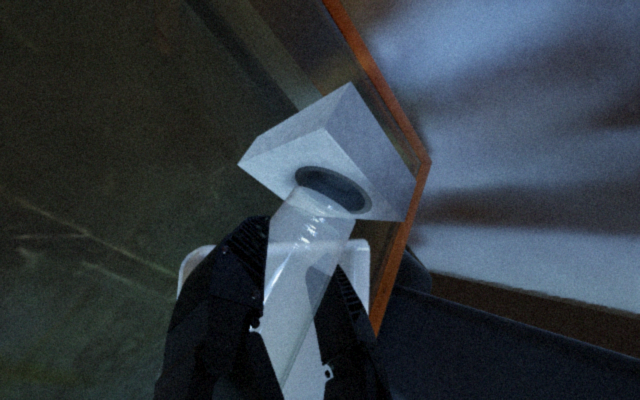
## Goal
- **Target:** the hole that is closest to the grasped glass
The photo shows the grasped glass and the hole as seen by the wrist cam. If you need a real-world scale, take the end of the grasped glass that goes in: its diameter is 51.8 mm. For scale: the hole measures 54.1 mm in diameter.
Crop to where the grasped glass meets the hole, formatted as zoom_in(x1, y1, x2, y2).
zoom_in(180, 90, 490, 400)
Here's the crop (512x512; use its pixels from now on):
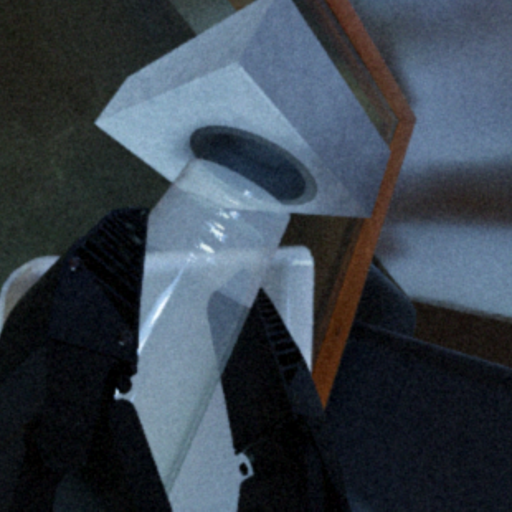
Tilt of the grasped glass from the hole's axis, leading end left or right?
Right
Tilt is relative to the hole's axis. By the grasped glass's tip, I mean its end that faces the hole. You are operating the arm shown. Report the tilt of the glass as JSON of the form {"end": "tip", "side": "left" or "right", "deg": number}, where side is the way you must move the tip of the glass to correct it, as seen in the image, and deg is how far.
{"end": "tip", "side": "left", "deg": 4}
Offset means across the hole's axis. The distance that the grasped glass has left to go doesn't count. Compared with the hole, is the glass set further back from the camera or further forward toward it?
Further forward
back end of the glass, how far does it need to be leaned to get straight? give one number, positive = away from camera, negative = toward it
-9°
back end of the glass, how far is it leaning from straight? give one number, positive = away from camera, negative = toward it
+9°
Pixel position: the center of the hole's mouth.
(250, 170)
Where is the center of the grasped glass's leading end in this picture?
(239, 188)
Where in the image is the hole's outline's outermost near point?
(263, 144)
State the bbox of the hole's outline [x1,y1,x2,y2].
[199, 133, 306, 200]
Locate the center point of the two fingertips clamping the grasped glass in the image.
(178, 250)
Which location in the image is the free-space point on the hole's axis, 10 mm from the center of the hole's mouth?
(242, 187)
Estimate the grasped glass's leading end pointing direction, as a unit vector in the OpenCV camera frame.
[0.50, -0.84, 0.22]
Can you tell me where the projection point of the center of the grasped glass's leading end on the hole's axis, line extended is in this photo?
(237, 196)
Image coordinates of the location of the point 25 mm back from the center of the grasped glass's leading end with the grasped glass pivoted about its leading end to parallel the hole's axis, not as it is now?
(214, 241)
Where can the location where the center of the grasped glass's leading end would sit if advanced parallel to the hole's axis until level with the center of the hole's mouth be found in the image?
(253, 161)
